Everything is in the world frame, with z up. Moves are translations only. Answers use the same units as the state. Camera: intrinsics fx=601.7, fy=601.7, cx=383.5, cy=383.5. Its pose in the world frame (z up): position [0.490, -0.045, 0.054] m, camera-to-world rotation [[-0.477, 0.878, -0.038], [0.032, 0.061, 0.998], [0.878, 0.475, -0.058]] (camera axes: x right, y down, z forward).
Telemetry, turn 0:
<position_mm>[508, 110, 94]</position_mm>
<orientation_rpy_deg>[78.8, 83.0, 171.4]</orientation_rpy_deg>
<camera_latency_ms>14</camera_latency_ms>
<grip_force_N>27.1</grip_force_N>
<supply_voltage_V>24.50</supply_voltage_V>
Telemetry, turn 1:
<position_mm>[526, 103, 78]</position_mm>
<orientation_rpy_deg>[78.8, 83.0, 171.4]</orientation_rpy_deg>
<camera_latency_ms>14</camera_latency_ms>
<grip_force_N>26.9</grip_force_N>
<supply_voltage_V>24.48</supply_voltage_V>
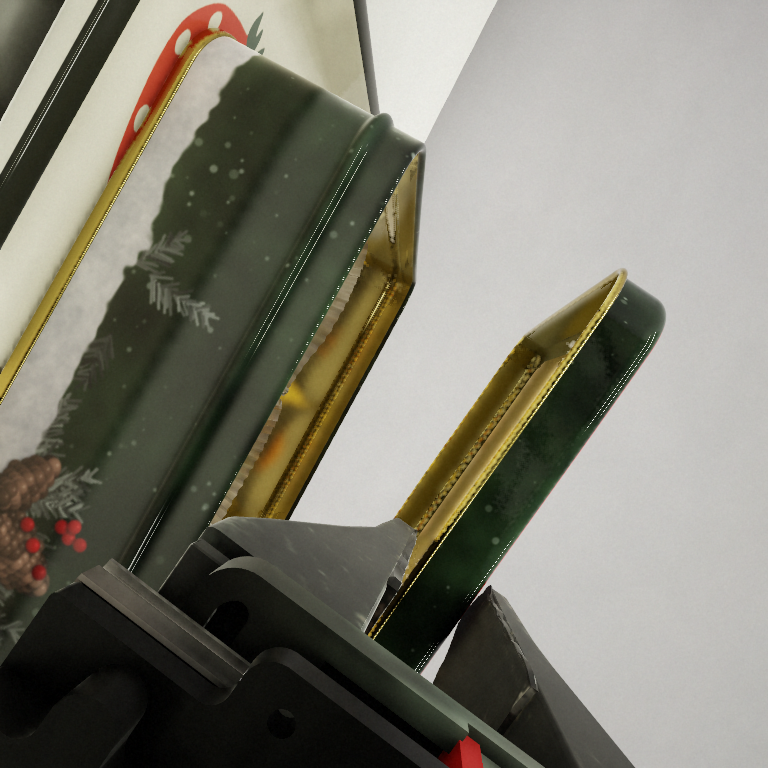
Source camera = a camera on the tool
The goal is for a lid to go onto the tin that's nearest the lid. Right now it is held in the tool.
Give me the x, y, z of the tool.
[526, 103, 78]
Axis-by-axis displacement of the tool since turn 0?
[18, -7, -16]
